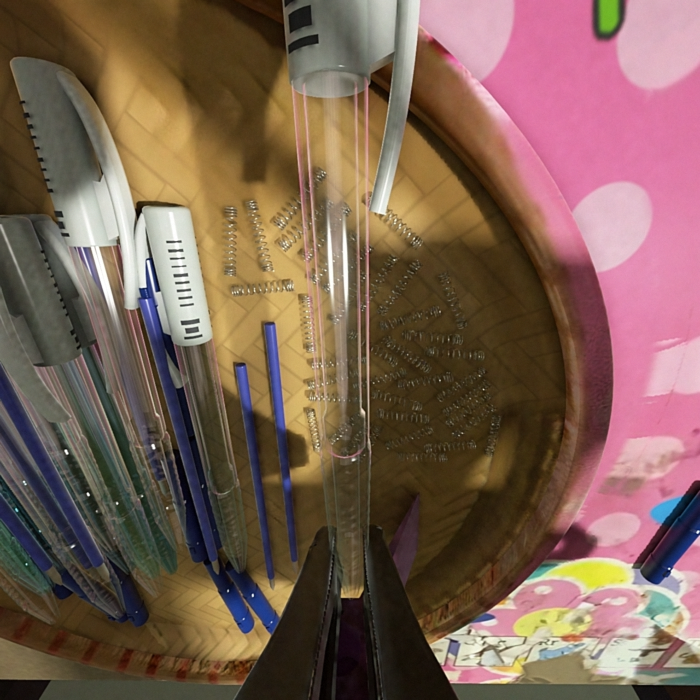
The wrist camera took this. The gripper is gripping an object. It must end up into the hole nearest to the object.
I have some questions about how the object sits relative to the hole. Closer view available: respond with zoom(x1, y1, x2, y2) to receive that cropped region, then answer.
zoom(210, 470, 440, 700)
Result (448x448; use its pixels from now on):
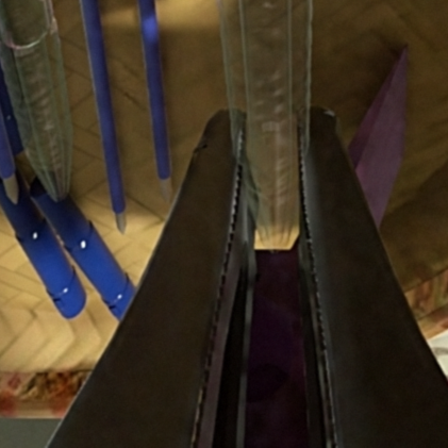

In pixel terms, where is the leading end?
(275,237)

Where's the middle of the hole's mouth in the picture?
(253,345)

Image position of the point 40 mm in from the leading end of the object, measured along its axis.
(268,25)

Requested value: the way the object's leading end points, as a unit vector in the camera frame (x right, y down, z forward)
[0.02, 0.91, 0.41]

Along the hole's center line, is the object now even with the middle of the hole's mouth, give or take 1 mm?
no

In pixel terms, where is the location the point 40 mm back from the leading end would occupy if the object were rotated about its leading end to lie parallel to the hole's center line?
(248,34)

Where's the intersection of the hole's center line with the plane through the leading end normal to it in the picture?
(249,318)

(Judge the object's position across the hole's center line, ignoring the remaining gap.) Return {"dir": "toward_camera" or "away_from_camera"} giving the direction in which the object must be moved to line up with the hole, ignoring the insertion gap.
{"dir": "toward_camera"}

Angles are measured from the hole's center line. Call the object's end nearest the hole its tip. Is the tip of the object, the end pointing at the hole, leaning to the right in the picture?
No

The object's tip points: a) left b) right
a

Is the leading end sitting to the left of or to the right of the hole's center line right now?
right

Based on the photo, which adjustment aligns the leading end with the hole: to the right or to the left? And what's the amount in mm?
left, 5.0 mm

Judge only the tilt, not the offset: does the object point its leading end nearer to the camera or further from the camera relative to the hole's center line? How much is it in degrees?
nearer, 1°

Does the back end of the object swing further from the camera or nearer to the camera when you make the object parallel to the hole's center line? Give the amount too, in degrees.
nearer, 1°

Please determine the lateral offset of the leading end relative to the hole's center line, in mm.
9.6 mm
